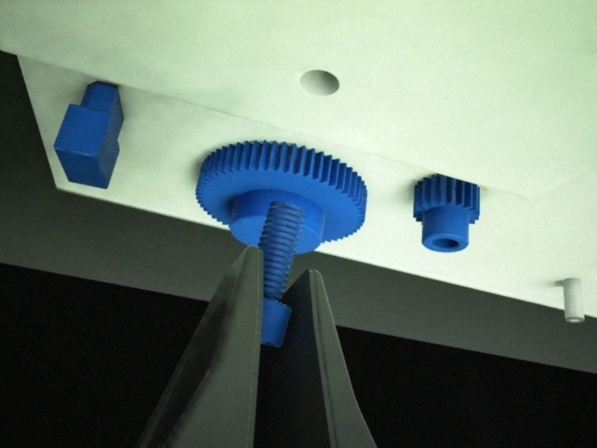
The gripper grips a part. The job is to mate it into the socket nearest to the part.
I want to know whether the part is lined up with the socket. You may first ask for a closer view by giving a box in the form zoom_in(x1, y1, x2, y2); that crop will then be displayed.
zoom_in(100, 0, 410, 310)
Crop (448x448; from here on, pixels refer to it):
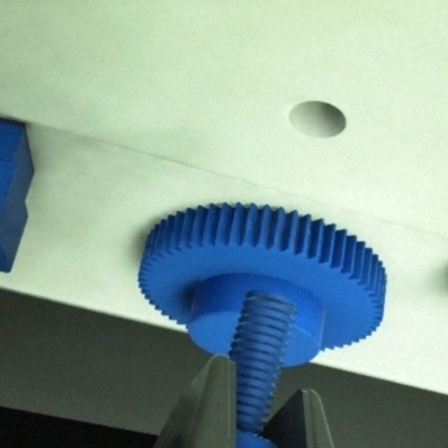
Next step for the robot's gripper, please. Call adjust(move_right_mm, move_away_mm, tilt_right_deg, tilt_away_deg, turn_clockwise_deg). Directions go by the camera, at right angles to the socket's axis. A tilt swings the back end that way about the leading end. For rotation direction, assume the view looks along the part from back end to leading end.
adjust(2.4, -2.8, 7, -8, 0)
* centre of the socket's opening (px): (317, 121)
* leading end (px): (272, 301)
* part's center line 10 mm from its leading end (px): (253, 365)
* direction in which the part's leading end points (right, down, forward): [0.26, -0.93, 0.27]
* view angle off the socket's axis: 51°
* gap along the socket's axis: 31.2 mm
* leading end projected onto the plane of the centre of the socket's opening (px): (300, 129)
